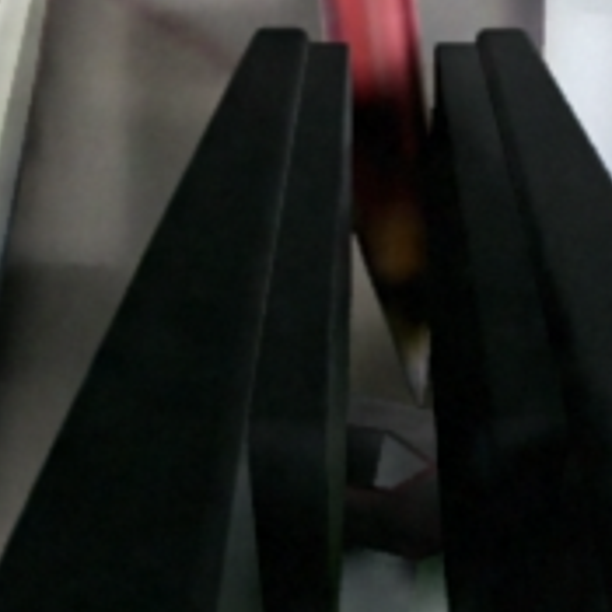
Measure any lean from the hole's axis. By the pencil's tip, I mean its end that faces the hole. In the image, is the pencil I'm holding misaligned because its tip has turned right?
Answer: Yes

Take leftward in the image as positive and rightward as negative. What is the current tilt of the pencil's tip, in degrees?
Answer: -17.0°

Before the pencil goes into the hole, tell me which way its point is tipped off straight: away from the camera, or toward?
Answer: Away

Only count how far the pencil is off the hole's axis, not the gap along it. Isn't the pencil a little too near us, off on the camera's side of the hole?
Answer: No

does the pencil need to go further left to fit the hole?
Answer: yes
